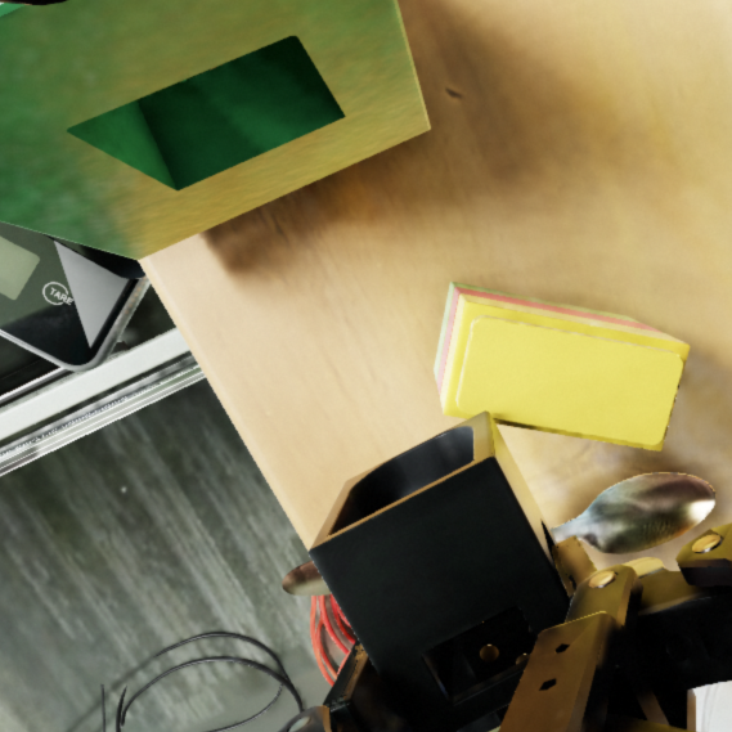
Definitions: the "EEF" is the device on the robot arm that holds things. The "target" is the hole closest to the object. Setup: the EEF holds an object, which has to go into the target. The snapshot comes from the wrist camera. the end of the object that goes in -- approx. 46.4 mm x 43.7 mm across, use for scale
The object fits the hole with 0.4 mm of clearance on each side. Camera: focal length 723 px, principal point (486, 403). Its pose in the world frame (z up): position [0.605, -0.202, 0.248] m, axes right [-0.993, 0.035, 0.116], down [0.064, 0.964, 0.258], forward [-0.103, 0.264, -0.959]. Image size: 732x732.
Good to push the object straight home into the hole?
Not yet. Tilt the object's back end 5° left and 8° closer to the camera, pivoting on its leading end. Move the object 5.2 mm left and 13.4 mm closer to the camera. Then push it straight in.
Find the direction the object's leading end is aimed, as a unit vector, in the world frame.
[0.41, -0.91, -0.09]
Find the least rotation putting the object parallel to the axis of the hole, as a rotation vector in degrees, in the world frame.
[8, 4, -4]
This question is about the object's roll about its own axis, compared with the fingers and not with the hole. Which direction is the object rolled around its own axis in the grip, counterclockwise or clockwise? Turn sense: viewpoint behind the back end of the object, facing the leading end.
Counterclockwise
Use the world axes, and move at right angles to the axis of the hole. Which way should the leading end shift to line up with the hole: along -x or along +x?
+x
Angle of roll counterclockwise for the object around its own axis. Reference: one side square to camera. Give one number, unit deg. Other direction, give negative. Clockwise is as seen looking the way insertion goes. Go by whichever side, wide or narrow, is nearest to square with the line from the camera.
12
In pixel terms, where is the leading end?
(407, 471)
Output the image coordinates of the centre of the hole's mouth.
(226, 122)
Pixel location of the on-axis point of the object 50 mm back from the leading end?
(503, 643)
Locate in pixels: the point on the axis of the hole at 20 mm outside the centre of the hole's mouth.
(265, 211)
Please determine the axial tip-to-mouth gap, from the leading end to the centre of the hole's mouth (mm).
83.6 mm
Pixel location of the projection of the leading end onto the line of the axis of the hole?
(388, 486)
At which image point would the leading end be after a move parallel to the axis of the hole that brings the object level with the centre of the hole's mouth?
(259, 137)
